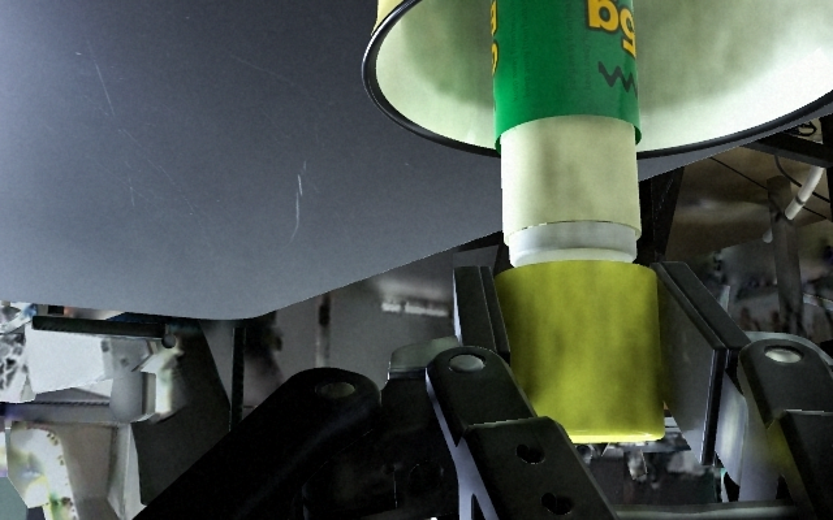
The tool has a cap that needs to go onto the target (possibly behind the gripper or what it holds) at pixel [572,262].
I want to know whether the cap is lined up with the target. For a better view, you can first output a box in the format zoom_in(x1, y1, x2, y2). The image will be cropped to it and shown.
zoom_in(450, 180, 750, 480)
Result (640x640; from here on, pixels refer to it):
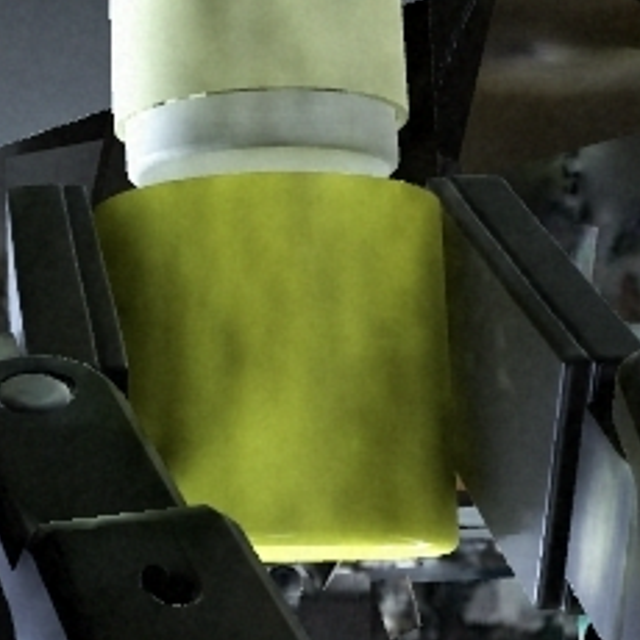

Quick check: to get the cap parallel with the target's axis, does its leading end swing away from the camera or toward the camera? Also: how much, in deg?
toward, 1 deg

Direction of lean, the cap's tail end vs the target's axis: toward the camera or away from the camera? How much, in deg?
toward, 1 deg

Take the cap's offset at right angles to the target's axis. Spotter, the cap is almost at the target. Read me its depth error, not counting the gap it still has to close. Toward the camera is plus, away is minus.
+7.9 mm

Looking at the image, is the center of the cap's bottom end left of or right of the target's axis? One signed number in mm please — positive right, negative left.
0.0

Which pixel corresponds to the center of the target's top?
(261, 177)

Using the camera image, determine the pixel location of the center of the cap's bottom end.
(262, 211)

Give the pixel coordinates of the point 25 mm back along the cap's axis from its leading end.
(274, 497)

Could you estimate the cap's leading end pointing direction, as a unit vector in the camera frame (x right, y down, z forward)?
[0.00, -0.97, 0.24]

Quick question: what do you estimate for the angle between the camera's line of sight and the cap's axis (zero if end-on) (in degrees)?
77 deg

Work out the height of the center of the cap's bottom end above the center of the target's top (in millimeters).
4.9 mm

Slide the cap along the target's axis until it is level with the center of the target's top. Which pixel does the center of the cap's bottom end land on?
(260, 158)

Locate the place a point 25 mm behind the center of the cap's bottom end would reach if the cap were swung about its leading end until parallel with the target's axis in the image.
(275, 497)
